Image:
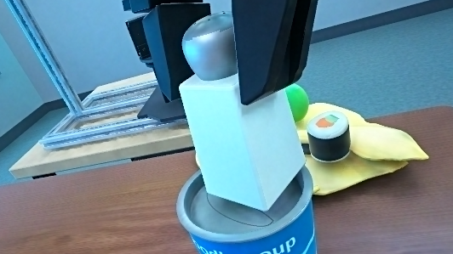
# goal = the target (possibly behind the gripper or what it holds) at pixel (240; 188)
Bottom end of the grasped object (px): [256, 178]
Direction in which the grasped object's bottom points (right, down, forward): [0.31, 0.77, 0.56]
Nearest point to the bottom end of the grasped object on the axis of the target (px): [239, 184]
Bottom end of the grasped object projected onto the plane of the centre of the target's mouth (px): [257, 182]
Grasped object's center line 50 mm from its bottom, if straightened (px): [231, 79]

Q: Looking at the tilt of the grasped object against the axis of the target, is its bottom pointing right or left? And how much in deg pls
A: Right, 1°

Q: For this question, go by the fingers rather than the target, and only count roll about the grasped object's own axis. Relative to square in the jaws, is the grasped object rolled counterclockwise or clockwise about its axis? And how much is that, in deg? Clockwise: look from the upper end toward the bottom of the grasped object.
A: 0°
